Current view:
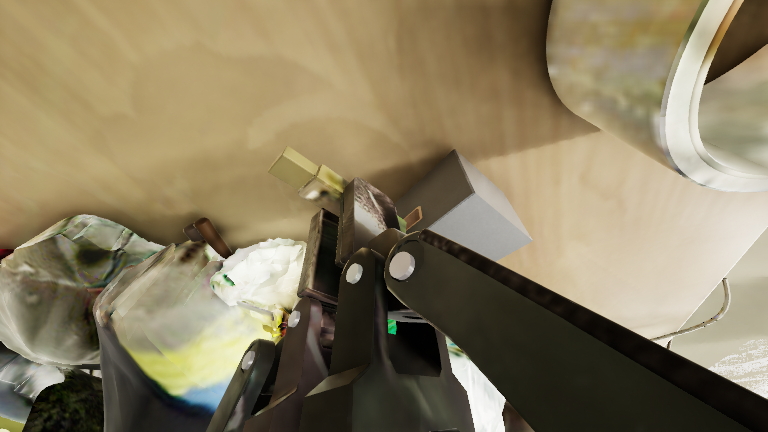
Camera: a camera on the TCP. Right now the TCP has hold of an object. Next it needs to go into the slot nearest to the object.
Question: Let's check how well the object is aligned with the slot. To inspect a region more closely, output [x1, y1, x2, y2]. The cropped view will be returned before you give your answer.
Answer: [270, 140, 450, 320]
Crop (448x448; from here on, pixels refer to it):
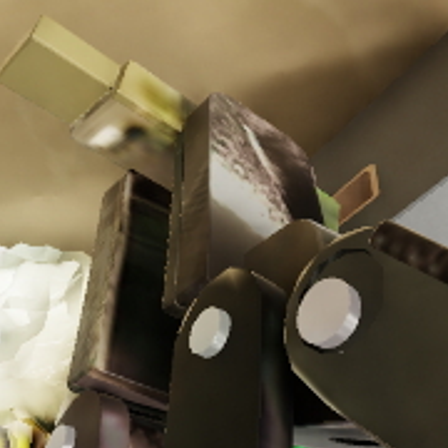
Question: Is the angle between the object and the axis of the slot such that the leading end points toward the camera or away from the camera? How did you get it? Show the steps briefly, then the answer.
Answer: If it were straight, the object would be seen about 62° from end-on
It's seen about 55° from end-on
Its back end leans 62 - 55 = 7° toward the camera, so its leading end points away from the camera
Answer: away
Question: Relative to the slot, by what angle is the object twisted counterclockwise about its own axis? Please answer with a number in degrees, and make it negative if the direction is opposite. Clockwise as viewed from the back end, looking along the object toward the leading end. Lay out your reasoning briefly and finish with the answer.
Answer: Across its leading end, its midline runs from [306, 248] to [309, 215]
Matched to the slot, that would run from [309, 246] to [306, 217]
So it's rolled about 13° clockwise
Answer: -13
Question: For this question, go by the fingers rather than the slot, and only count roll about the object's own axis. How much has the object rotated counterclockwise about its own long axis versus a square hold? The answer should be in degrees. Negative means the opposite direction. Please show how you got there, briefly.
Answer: Across its leading end, its midline runs from [306, 248] to [309, 215]
Square in the fingers, that would run from [309, 246] to [305, 217]
So it's rolled about 15° clockwise
Answer: -15
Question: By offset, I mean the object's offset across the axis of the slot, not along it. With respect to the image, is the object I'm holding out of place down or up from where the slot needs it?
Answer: down
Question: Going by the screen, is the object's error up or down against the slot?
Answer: The error is down on the screen.
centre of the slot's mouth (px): [340, 207]
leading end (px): [307, 231]
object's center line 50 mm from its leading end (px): [57, 73]
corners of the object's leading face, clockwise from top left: [280, 228], [340, 200], [338, 234], [276, 260]
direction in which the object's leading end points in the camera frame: [0.71, 0.47, 0.52]
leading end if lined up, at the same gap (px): [327, 198]
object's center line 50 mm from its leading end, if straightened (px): [49, 78]
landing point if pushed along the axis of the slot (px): [321, 239]
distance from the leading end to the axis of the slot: 6.9 mm
